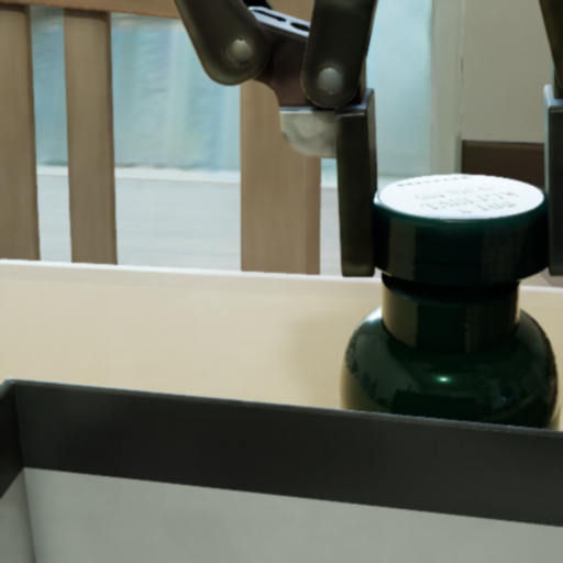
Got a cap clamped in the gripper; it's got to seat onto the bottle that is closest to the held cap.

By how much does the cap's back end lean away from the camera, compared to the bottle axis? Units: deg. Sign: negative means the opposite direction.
7

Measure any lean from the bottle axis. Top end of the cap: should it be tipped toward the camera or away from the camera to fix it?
toward

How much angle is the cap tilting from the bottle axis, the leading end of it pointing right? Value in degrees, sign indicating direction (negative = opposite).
0

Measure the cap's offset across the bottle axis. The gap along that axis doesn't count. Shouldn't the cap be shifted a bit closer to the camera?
Yes

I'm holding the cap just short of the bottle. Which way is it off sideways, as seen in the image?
Right.

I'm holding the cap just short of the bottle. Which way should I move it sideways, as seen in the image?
Left.

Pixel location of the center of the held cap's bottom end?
(459, 258)

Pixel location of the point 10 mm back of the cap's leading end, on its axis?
(460, 214)

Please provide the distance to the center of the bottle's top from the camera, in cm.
34.1 cm

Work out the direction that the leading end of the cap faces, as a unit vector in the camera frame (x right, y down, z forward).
[0.02, 0.95, 0.33]

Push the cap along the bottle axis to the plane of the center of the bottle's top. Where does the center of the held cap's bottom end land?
(459, 270)
